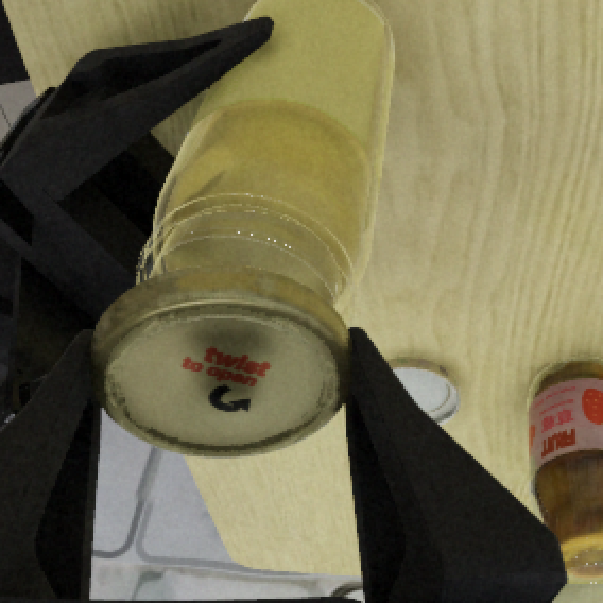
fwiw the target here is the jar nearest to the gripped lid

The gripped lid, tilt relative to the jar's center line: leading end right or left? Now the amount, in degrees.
Left, 11.5°

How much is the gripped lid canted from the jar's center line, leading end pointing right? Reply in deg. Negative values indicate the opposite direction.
-11.5

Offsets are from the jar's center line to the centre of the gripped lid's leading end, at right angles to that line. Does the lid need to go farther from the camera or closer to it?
Farther from the camera, by 2.3 mm.

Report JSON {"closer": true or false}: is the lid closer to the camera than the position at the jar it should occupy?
{"closer": true}

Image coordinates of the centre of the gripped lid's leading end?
(221,359)

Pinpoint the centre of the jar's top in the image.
(239,313)

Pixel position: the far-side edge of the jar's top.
(221,377)

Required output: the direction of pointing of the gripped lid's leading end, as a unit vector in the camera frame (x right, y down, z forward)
[-0.07, -0.76, 0.64]

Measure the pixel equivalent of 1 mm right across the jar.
4.3

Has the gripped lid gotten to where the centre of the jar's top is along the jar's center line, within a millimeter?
No

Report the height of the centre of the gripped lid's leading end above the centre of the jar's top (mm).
16.3 mm

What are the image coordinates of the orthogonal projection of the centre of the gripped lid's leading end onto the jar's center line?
(225,366)

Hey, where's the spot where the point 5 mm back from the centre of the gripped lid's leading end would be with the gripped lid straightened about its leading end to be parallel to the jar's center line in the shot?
(216,376)

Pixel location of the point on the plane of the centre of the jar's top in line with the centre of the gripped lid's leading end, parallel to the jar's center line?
(236,305)
